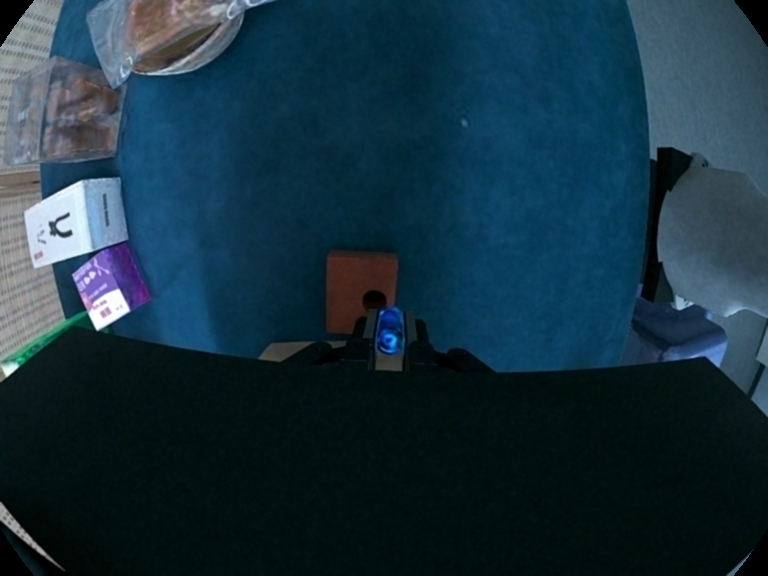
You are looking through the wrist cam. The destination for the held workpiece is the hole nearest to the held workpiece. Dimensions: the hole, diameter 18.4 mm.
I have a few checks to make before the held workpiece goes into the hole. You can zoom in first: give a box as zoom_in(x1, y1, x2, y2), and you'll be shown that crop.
zoom_in(340, 270, 440, 370)
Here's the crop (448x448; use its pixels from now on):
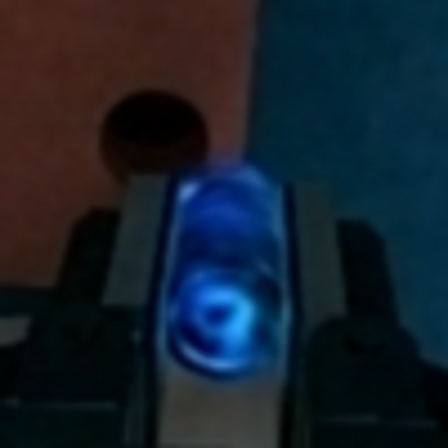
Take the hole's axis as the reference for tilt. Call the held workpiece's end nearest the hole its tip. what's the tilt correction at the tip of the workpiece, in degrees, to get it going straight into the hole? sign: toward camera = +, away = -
+4°
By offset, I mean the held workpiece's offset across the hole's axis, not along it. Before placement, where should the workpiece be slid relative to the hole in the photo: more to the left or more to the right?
It should be slid more to the left.
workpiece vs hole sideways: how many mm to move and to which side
10.8 mm, left
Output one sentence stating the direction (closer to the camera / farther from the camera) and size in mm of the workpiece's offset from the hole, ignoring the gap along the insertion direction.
The workpiece is 3.2 mm farther from the camera.
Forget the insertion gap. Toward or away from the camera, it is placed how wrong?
Too far away from the camera
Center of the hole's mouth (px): (153, 142)
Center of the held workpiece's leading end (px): (228, 215)
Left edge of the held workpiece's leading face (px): (170, 219)
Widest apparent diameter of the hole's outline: 111 px
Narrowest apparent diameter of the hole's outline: 103 px
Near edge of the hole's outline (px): (149, 90)
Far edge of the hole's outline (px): (158, 194)
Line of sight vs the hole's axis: 21 deg
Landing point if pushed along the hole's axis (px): (219, 155)
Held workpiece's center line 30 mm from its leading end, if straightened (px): (241, 307)
